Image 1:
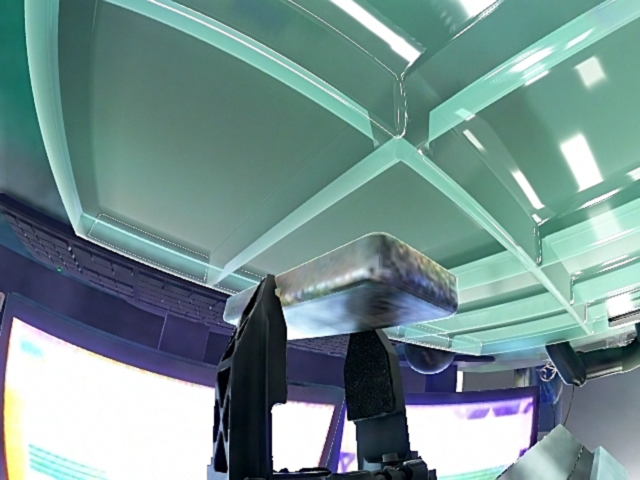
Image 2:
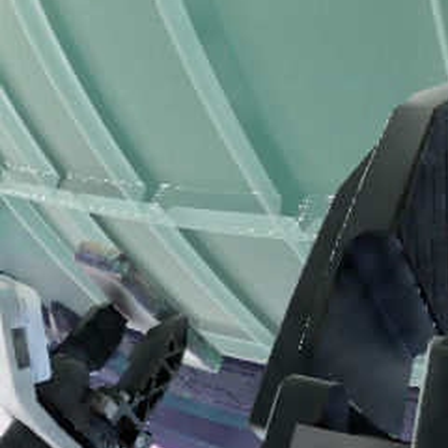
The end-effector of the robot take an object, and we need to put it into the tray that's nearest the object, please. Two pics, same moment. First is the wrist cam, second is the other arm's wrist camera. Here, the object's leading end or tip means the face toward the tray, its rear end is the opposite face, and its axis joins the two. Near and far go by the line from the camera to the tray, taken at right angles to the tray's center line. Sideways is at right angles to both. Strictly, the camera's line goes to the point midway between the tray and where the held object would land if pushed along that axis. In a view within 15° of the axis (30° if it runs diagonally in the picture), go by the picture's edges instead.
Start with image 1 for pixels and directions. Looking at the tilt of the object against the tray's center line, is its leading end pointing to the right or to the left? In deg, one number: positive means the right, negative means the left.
0

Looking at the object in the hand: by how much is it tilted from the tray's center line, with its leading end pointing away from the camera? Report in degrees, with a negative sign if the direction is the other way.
1

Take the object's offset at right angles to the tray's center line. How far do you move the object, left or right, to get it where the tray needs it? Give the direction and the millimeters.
9 mm right

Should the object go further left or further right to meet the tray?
right

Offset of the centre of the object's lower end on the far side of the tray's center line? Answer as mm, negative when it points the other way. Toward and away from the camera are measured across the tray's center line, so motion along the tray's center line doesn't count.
-6

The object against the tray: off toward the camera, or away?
toward the camera

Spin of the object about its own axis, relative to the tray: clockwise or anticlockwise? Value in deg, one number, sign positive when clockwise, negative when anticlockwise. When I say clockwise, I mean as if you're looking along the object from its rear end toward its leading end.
2

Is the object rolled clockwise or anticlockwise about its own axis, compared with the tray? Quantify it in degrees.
Clockwise, 2°
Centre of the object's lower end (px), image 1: (317, 290)
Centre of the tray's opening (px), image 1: (339, 283)
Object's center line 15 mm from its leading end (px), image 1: (313, 323)
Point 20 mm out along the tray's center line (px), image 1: (334, 324)
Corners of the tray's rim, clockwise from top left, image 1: (212, 285), (401, 159), (527, 269), (320, 319)
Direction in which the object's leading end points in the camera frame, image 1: [0.13, -0.87, 0.48]
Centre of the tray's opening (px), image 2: (171, 296)
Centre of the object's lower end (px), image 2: (155, 303)
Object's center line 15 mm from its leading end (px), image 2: (145, 323)
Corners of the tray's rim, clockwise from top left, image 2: (60, 206), (145, 222), (280, 363), (191, 343)
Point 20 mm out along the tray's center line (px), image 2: (159, 324)
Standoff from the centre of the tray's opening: 7 mm
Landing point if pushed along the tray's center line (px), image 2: (159, 293)
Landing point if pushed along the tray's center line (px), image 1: (319, 275)
